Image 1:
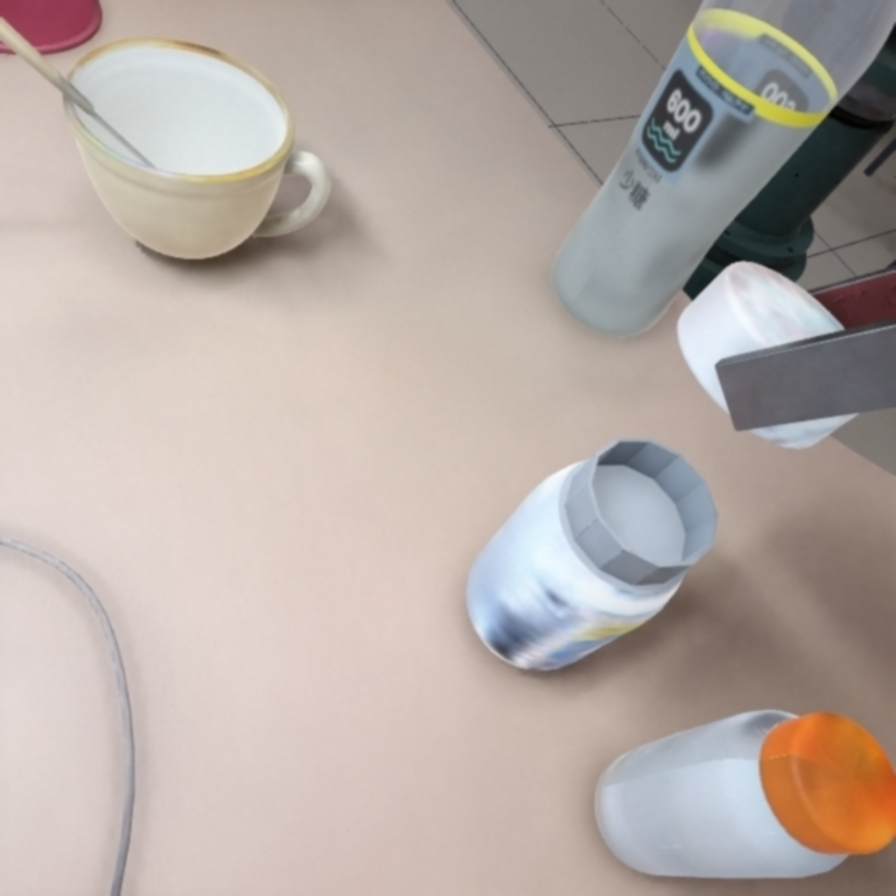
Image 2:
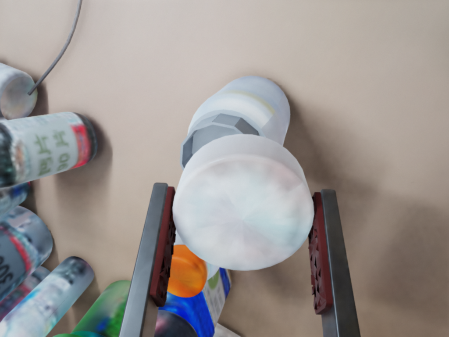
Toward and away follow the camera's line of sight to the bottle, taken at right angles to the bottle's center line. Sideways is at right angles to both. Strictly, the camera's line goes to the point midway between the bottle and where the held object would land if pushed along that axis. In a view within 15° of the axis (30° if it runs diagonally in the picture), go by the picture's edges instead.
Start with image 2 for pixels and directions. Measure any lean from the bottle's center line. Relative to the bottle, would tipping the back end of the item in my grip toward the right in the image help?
No
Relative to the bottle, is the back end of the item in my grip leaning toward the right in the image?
Yes
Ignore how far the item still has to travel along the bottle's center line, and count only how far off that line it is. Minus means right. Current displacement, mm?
-16.3 mm
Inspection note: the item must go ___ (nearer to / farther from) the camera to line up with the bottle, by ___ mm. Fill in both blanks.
Farther from, 16.4 mm
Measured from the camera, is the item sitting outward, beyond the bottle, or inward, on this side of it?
Inward
